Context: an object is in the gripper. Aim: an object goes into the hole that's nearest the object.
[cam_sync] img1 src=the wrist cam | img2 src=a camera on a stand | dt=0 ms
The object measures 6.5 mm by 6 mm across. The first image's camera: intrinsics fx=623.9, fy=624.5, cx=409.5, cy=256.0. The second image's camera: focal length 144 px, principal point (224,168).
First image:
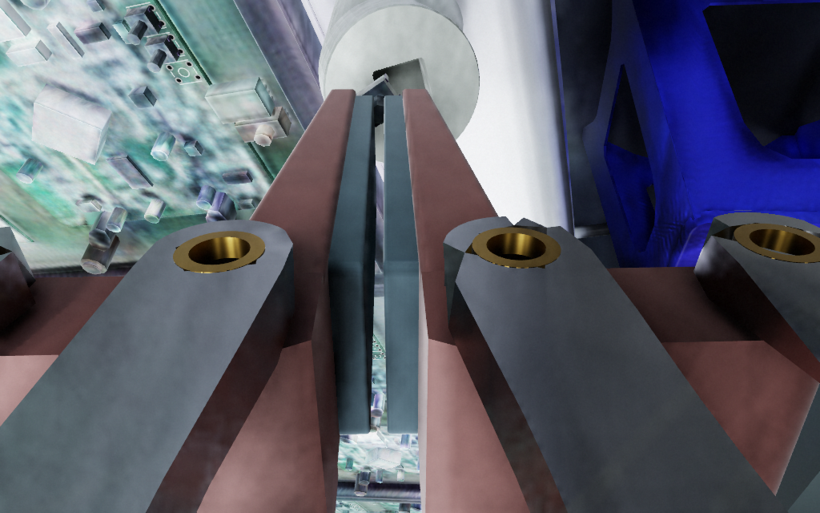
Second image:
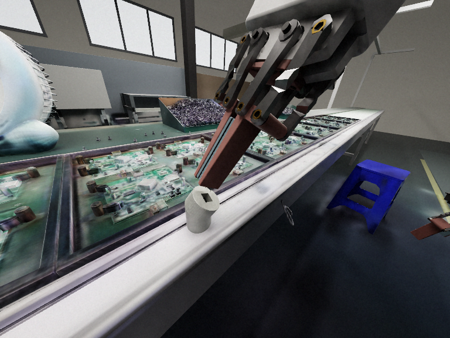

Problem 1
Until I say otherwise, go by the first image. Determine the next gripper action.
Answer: Swing the object's tail end 9° right and 4° up in the image, pivoting on its leading end. Twist it 21° clockwise, as seen from its tail end. Move the object 5.6 mm right. Then guide it straight in.
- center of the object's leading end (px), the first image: (379,95)
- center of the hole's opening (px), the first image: (403,89)
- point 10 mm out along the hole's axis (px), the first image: (414,101)
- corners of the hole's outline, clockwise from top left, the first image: (371,72), (423,56), (434,106), (384,121)
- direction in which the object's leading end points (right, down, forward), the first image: [-0.04, -0.52, 0.85]
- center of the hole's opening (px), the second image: (206,197)
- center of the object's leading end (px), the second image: (209,188)
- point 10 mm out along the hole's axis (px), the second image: (212,190)
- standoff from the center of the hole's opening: 6.2 mm
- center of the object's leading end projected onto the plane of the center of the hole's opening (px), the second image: (205,193)
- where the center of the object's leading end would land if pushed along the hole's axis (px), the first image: (374,88)
